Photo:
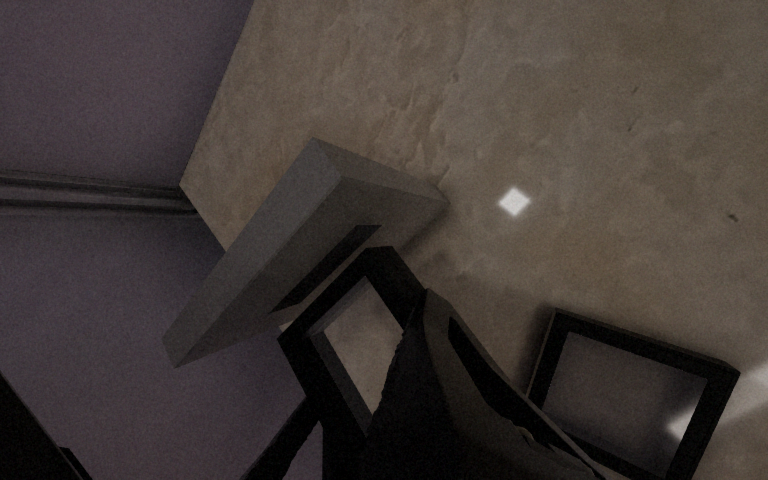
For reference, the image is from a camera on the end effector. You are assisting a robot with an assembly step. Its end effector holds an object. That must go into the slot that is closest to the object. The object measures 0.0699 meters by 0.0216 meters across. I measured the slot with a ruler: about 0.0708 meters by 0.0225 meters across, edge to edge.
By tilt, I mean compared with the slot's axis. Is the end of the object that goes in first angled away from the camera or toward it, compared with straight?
away
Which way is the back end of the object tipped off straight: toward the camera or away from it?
The back end is tipped toward the camera.
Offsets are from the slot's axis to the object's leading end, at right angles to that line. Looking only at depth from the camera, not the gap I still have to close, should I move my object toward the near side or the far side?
Toward the far side.
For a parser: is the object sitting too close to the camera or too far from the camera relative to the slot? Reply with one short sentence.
It is too close to the camera.
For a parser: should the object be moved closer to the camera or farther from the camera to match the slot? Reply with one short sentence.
It should be moved farther from the camera.
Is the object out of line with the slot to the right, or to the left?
left
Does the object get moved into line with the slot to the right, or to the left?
right
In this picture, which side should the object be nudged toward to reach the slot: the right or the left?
It should be nudged toward the right.
